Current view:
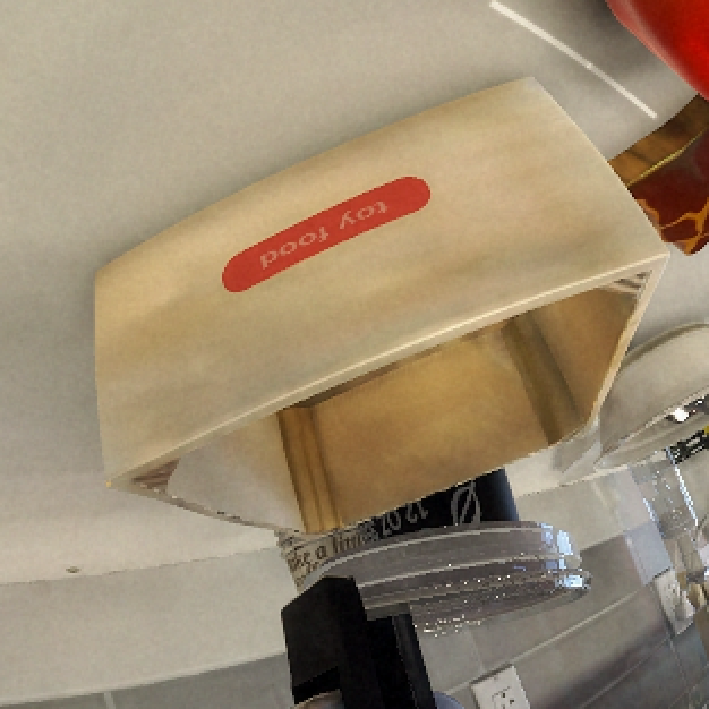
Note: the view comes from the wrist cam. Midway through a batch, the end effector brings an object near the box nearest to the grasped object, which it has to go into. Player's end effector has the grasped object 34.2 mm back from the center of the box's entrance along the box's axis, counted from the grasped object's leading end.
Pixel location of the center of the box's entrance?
(424, 450)
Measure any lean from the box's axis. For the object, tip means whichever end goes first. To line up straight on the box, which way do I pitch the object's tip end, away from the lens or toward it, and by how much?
Toward the lens, 8°
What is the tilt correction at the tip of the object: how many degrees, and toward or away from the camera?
8° toward the camera
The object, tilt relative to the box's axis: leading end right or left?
Right
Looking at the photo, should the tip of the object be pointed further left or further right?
It should be pointed further left.
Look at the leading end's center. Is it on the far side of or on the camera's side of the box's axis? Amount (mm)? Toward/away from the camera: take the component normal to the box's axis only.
Can't tell exactly from this view: probably between 14 mm to the camera's side and 4 mm to the camera's side. A closer look or another angle would help.
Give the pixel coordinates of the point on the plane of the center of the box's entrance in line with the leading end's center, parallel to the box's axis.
(400, 451)
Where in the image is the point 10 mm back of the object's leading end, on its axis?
(444, 595)
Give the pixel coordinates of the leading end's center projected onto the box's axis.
(462, 554)
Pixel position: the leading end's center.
(439, 561)
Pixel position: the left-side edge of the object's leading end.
(322, 579)
